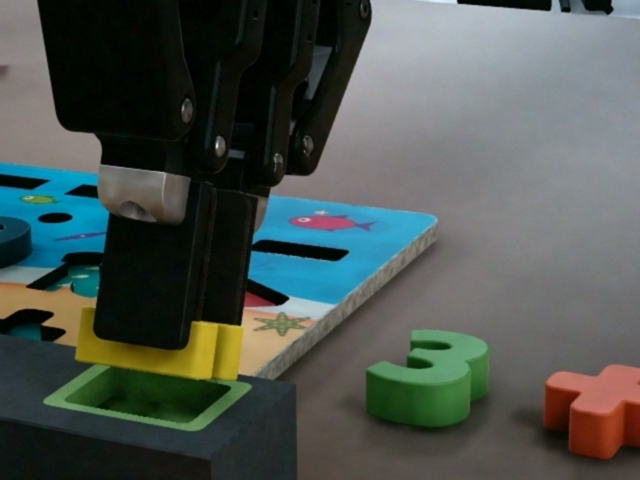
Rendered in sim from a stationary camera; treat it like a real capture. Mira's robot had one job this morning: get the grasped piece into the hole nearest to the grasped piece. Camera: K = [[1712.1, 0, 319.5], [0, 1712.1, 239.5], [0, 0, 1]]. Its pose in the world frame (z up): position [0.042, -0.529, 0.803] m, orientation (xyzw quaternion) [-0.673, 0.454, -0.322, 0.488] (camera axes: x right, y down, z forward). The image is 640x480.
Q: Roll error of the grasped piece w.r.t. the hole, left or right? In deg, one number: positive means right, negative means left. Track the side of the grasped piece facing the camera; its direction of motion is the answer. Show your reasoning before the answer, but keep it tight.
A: Across its bottom, its midline runs from (96, 361) to (218, 380)
Matched to the hole, that would run from (95, 361) to (218, 380)
So it's rolled about 1° left
Final answer: -1
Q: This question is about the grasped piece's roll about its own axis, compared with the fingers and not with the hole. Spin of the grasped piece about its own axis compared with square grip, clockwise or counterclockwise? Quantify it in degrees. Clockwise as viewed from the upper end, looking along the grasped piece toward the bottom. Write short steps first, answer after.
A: Across its bottom, its midline runs from (96, 361) to (218, 380)
Square in the fingers, that would run from (95, 361) to (219, 380)
So it's rolled about 2° clockwise
Final answer: 2° clockwise
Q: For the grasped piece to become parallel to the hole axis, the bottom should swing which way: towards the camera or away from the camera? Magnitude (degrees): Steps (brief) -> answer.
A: If it were straight, the grasped piece would be seen about 67° from end-on
It's seen about 87° from end-on
Its upper end leans 87 - 67 = 20° away from the camera, so its bottom points towards the camera
Final answer: 20° away
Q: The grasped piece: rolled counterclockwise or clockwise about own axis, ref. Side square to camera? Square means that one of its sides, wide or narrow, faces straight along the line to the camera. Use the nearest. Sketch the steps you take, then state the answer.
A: Across its bottom, its midline runs from (96, 361) to (218, 380)
Square to the camera, that would run from (86, 362) to (225, 379)
So it's rolled about 28° clockwise
Final answer: Clockwise
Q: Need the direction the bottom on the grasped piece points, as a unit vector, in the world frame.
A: [-0.38, -0.01, -0.92]
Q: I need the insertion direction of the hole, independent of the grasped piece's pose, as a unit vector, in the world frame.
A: [0.00, 0.00, -1.00]
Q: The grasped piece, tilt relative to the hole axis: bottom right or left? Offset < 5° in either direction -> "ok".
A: Left
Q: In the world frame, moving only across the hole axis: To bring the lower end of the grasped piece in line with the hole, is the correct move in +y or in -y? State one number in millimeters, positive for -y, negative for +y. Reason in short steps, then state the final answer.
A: Move right ≈ -2.0 mm, along [0.48, -0.88, 0.00]
Move away from the camera ≈ 0.9 mm, along [0.88, 0.48, 0.00]
y: -2.0 × -0.88 + 0.9 × 0.48 = 2.2 mm
Final answer: -2.2
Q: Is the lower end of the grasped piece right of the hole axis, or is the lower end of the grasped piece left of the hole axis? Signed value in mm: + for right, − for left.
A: +2.0
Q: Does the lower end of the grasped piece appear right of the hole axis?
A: Yes
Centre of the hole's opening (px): (148, 393)
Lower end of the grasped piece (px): (156, 371)
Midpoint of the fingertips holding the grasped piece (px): (167, 343)
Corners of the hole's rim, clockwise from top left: (60, 401), (112, 365), (234, 386), (187, 424)
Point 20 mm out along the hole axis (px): (144, 312)
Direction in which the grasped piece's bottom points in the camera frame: [-0.13, 0.99, -0.04]
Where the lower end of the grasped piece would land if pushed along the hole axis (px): (157, 394)
